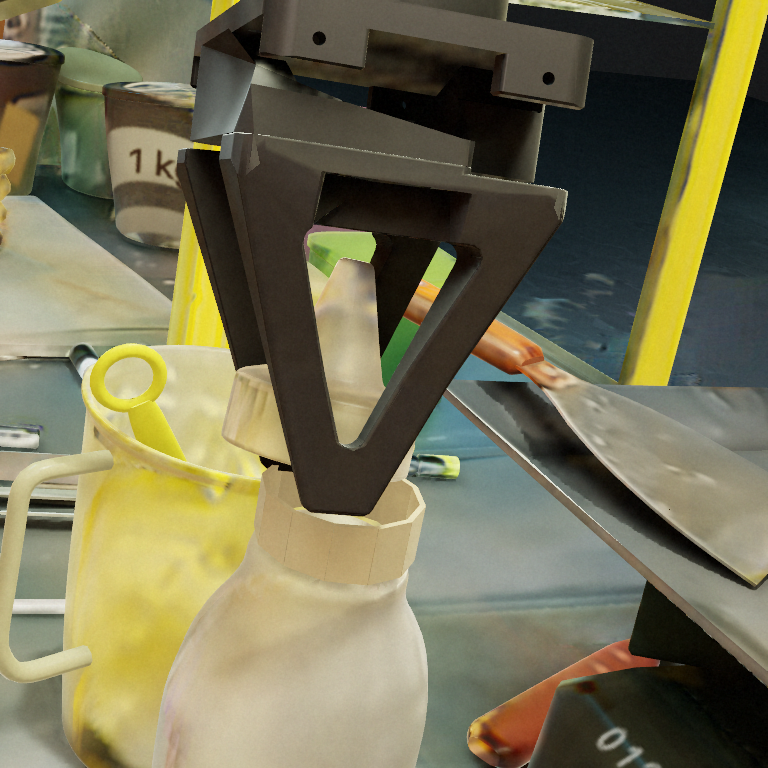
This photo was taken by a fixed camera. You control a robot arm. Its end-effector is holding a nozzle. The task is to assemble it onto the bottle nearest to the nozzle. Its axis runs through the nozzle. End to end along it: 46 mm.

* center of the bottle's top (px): [344, 489]
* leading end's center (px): [314, 460]
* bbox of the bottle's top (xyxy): [262, 453, 424, 528]
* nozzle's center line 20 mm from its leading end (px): [330, 373]
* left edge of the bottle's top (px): [262, 475]
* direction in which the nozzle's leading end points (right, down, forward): [-0.19, 0.98, 0.07]
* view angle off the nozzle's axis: 82.5°
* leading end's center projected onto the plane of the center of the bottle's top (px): [306, 503]
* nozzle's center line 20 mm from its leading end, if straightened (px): [328, 378]

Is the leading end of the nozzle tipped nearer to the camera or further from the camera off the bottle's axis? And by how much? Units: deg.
16.6° nearer

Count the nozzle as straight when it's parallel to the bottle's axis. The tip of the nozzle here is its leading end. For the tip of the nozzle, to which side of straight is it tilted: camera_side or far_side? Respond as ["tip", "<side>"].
["tip", "camera_side"]

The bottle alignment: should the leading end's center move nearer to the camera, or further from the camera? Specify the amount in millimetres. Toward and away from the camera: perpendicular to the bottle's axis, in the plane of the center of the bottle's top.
10.8 mm further
